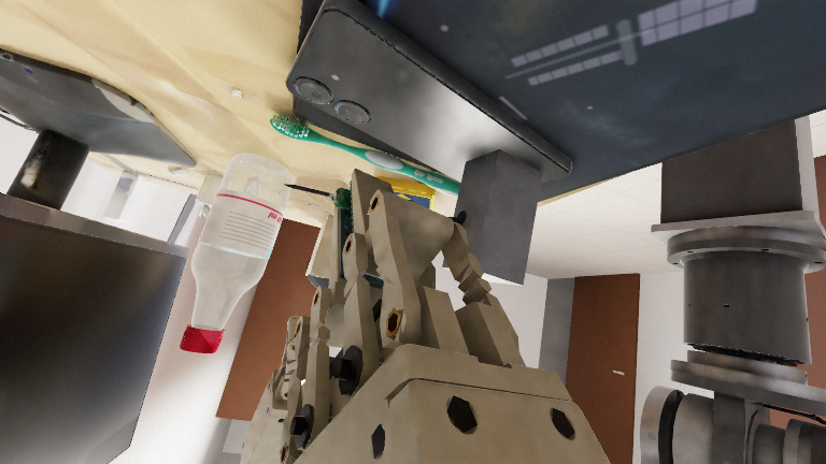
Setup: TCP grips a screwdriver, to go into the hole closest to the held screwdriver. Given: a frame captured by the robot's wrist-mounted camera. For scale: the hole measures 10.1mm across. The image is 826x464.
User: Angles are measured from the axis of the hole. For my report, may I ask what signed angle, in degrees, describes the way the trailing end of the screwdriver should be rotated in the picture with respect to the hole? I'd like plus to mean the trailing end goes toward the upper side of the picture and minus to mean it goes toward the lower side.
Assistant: +6°
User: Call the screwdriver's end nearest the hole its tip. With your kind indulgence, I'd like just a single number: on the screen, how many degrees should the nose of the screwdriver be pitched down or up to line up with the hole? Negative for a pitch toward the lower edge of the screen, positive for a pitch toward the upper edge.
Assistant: -6°
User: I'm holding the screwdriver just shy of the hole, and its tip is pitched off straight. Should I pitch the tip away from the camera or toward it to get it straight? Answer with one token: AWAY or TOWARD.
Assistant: TOWARD
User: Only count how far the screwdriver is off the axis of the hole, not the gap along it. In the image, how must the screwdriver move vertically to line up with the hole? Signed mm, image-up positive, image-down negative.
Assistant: +5.0 mm
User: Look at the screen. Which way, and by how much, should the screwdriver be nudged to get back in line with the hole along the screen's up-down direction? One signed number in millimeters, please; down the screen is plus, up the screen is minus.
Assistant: -5.0 mm
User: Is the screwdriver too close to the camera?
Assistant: Yes.
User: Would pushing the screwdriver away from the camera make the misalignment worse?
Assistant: No
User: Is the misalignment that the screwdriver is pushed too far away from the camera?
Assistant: No
